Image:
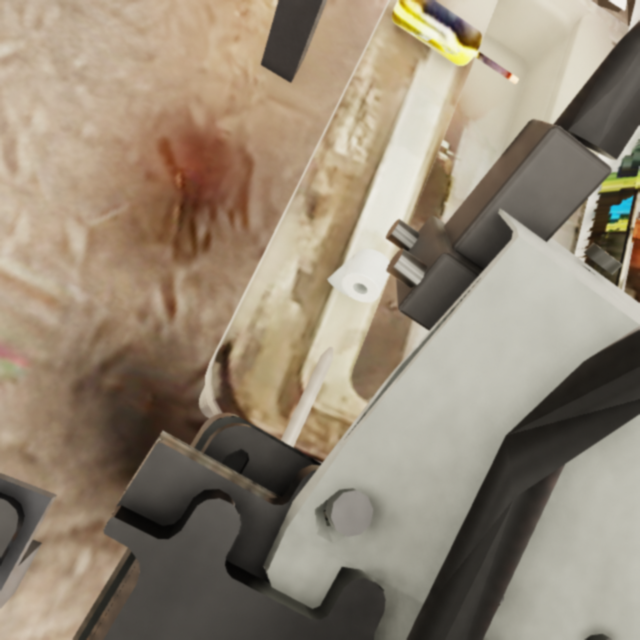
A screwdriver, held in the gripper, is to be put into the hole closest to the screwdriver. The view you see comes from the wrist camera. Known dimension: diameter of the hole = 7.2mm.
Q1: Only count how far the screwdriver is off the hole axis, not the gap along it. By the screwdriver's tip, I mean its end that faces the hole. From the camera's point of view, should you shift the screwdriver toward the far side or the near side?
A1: The far side
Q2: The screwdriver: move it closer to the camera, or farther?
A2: Farther
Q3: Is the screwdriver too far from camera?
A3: No
